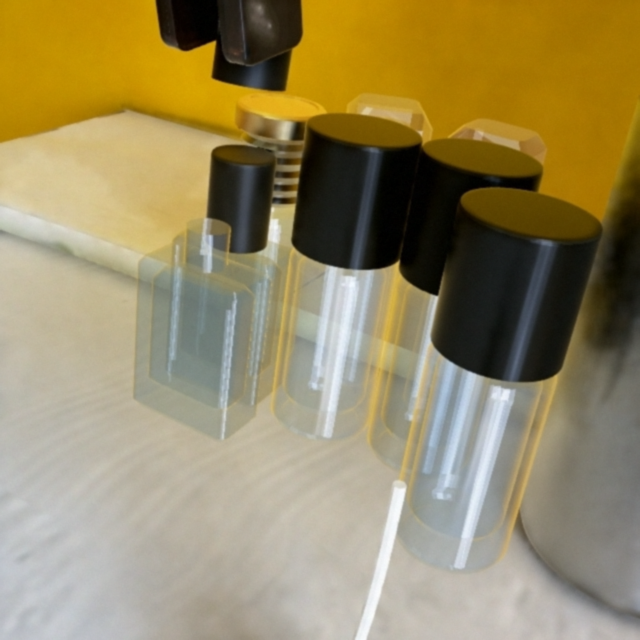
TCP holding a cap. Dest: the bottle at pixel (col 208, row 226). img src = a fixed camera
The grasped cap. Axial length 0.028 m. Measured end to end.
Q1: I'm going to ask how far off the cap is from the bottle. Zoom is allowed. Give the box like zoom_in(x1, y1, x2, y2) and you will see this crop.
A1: zoom_in(110, 20, 390, 300)
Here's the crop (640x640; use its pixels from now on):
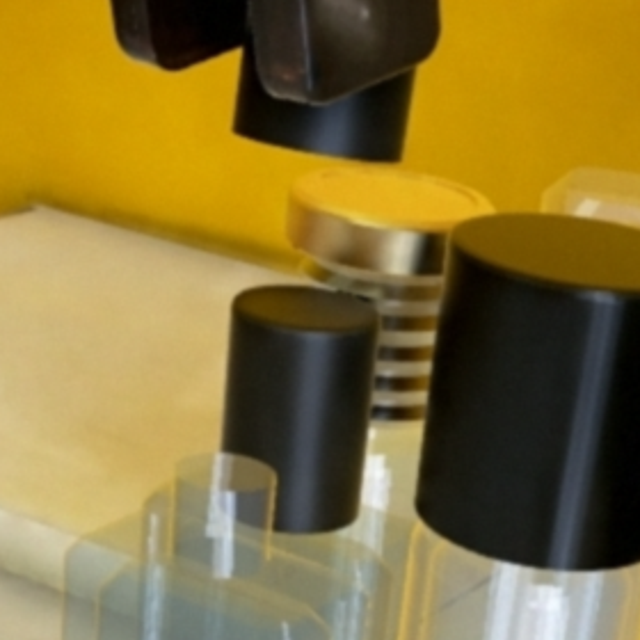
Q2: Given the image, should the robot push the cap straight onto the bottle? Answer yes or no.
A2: No. Swing the cap's back end 3.3° left and 7.7° toward the camera, pivoting on its bottom. Shift the cap 7.4 mm left and 3.8 mm away from the camera. Then guide it straight on.
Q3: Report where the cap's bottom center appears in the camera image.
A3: (317, 145)
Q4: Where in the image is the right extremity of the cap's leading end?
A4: (402, 160)
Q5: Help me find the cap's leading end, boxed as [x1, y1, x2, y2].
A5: [231, 128, 402, 163]
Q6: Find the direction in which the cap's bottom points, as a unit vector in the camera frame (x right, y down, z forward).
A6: [-0.18, 0.93, 0.33]
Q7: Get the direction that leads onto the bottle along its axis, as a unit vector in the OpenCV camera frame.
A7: [-0.13, 0.88, 0.46]
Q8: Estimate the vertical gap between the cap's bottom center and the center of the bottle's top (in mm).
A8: 41.6 mm
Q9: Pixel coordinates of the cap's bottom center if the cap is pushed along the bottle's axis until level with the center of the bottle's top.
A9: (285, 489)
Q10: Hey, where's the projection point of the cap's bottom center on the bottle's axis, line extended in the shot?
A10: (251, 130)
